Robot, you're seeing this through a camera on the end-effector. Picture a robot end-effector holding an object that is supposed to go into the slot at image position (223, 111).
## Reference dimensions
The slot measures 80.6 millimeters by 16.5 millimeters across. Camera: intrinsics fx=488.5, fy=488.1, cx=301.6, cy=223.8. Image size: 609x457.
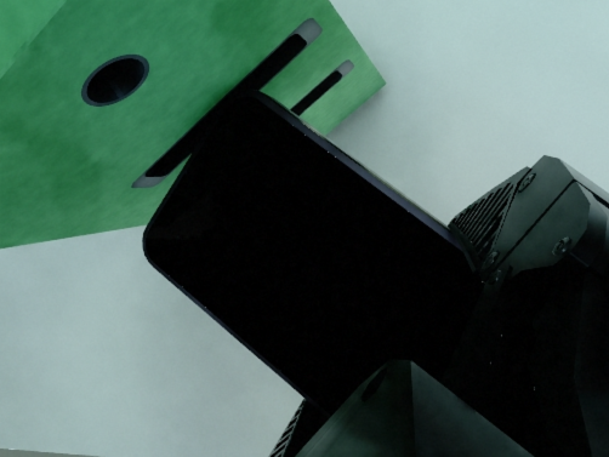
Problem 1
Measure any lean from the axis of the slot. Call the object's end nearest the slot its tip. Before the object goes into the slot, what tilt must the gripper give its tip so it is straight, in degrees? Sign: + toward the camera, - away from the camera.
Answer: +5°
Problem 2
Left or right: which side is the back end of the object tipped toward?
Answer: Right
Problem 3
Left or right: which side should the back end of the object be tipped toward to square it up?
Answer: Left
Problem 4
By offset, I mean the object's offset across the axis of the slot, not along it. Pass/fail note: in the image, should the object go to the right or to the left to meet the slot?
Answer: To the right
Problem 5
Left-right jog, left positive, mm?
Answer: -22.8 mm
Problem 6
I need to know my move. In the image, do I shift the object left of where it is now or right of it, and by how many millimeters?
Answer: Right of it, 22.8 mm
